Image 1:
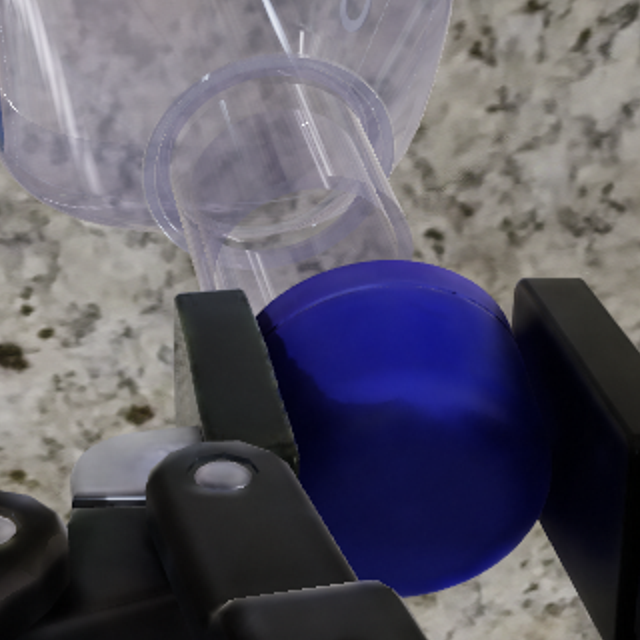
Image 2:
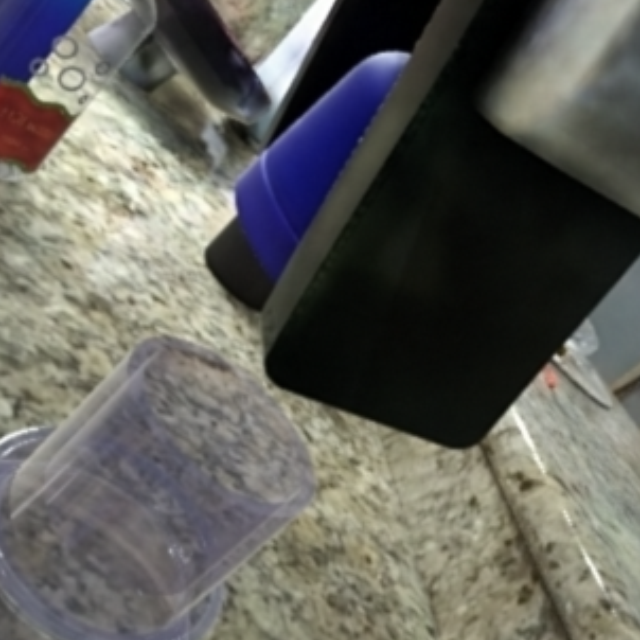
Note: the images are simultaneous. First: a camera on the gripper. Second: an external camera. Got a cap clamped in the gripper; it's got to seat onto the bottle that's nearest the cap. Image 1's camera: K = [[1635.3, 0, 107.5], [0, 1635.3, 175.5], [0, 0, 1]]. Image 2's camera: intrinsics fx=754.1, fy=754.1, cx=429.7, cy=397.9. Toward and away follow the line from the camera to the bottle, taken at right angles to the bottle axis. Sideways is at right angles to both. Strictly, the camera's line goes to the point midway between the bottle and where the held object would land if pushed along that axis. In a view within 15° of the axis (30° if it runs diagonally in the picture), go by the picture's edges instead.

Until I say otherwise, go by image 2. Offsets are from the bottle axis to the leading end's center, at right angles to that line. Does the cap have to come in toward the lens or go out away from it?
in
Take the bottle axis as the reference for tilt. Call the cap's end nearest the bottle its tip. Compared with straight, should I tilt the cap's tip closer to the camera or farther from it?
Closer to the camera.
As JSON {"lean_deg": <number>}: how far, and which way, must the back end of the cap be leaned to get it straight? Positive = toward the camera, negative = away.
{"lean_deg": -3}
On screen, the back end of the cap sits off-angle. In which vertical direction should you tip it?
Up
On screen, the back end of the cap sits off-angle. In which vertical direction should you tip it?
Up
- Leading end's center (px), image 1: [370, 372]
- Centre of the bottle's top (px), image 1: [306, 265]
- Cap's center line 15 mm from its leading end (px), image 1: [398, 474]
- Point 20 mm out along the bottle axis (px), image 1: [349, 379]
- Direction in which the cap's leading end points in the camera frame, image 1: [-0.05, -0.57, 0.82]
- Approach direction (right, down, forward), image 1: [-0.13, -0.55, 0.82]
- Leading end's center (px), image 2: [347, 290]
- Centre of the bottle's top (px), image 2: [229, 422]
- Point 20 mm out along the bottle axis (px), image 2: [356, 300]
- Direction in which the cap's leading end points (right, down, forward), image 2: [-0.75, 0.58, 0.32]
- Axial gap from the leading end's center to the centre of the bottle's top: 20 mm
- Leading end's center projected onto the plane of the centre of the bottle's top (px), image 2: [225, 408]
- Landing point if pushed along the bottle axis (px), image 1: [326, 261]
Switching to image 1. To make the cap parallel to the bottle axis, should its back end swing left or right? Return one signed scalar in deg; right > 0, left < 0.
4
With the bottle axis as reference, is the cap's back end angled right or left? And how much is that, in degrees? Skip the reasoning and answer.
4° left
